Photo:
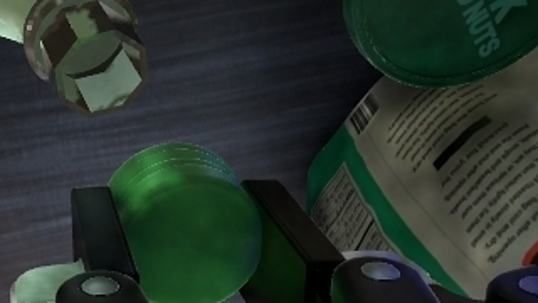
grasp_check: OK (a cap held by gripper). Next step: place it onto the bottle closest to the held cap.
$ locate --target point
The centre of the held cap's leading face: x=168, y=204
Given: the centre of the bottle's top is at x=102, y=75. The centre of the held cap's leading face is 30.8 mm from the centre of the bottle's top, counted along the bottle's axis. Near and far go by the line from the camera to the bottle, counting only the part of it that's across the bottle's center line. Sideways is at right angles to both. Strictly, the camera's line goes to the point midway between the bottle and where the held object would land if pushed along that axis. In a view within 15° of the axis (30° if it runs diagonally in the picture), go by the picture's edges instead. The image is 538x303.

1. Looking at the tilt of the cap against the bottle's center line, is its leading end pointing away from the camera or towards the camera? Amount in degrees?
15 deg away
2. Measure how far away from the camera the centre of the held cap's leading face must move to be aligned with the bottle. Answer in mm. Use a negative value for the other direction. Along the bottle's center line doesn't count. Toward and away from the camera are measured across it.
-12
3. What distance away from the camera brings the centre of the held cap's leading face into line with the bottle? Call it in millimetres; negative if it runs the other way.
-12
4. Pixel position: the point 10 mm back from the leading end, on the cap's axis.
x=180, y=227
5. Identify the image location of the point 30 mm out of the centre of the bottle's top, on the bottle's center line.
x=145, y=154
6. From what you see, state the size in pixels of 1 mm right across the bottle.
4.9
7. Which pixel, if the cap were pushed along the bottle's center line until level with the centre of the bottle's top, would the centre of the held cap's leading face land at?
x=122, y=120
